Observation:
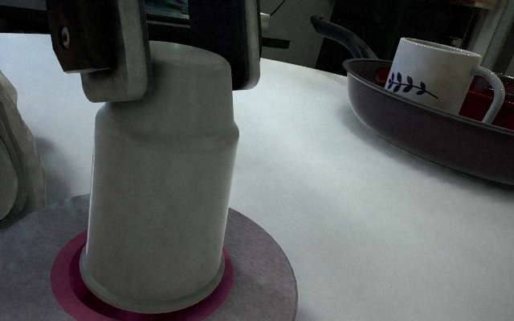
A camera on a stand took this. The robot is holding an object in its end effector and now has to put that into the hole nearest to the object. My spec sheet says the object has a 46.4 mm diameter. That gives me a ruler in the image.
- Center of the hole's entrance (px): (147, 264)
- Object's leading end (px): (155, 263)
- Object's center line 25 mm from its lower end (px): (162, 199)
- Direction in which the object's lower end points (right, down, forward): [-0.19, 0.89, 0.40]
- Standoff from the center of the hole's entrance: 3 mm
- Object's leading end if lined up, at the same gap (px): (148, 257)
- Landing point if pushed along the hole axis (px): (154, 270)
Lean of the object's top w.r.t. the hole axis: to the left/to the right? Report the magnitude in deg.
1° right
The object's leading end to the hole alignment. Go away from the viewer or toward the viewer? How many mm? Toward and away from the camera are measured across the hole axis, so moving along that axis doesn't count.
3 mm away
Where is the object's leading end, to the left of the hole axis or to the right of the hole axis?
Right
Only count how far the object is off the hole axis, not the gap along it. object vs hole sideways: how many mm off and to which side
2 mm, right
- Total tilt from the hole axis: 1°
